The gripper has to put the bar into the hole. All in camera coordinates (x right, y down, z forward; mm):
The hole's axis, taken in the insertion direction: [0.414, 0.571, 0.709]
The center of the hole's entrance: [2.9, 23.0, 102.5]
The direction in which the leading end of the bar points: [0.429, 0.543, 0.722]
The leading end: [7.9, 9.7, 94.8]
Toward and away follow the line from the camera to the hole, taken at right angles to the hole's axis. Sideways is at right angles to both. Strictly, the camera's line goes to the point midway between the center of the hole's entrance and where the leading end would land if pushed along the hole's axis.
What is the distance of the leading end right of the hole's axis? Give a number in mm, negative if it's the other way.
11.8
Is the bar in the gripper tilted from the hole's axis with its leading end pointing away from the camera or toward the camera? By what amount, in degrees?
1° away
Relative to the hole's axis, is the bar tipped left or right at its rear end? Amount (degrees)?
2° left
